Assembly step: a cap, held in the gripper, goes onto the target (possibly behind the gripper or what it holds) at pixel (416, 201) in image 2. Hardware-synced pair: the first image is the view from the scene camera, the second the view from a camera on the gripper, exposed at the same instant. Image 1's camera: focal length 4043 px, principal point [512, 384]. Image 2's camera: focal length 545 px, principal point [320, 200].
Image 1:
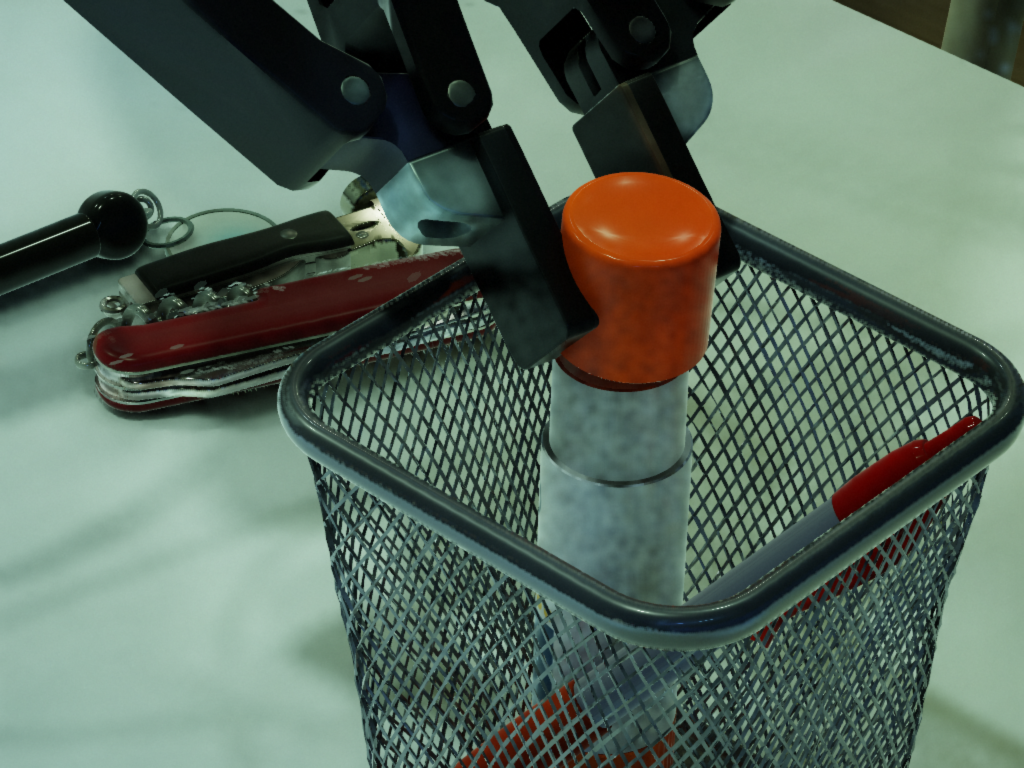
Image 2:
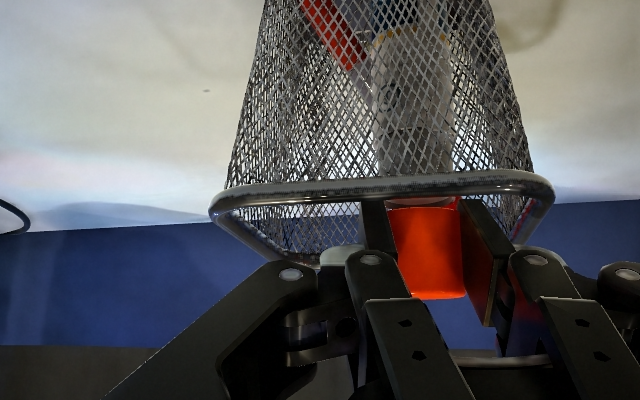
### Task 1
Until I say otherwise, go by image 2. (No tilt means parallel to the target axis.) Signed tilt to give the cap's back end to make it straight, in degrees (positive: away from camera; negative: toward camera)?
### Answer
-4°
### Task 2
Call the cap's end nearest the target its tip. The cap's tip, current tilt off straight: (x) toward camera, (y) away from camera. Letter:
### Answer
x
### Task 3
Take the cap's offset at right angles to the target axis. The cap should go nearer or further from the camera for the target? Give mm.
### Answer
Nearer, 1.7 mm.
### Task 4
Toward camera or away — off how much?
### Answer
1.7 mm away from the camera.
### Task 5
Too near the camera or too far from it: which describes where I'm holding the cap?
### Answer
Too far from it.
